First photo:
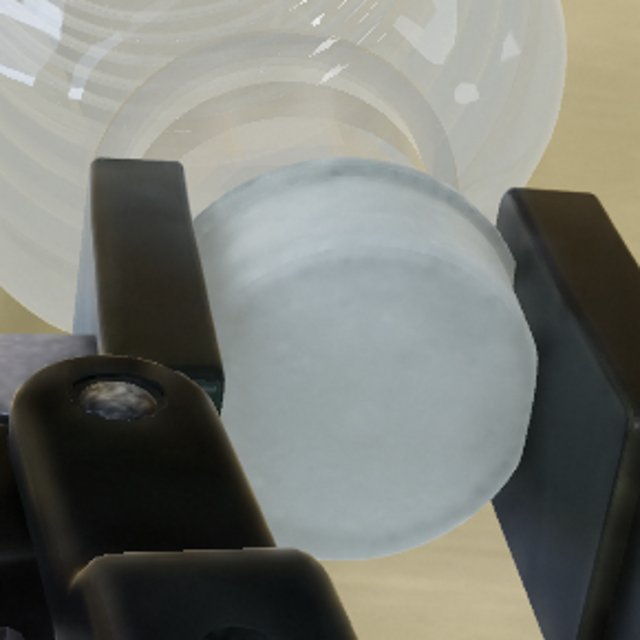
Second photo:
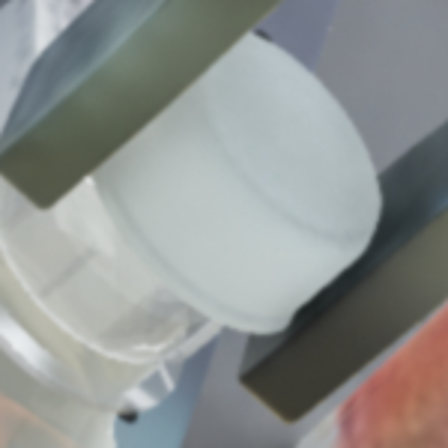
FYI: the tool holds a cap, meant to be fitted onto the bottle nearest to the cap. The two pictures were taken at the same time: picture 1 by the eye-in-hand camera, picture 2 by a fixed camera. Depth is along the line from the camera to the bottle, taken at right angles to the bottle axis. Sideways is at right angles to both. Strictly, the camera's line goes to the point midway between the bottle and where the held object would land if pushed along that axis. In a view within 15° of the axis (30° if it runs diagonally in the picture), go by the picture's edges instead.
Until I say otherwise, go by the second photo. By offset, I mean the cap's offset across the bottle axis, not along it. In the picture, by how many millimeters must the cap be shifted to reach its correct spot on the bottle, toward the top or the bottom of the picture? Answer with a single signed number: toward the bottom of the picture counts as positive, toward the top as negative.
-3 mm
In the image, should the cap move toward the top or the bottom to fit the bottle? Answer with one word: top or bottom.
top
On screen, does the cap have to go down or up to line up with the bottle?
Up
